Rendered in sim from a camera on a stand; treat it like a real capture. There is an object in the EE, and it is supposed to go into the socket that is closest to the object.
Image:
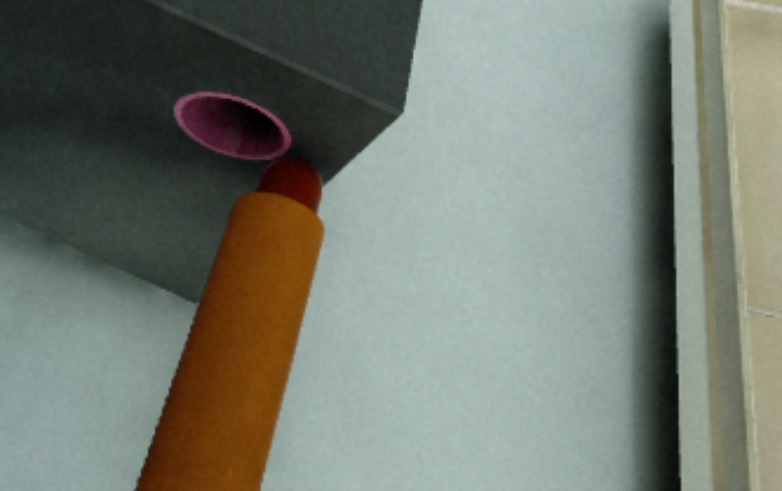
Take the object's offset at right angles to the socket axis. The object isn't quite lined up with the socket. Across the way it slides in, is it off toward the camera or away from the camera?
away
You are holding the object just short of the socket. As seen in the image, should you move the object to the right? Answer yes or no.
No
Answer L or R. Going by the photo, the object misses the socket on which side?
R
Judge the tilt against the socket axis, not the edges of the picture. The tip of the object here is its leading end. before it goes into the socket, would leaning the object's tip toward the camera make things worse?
no
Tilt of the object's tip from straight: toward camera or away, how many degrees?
Away, 8°
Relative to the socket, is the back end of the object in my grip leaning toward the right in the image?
No
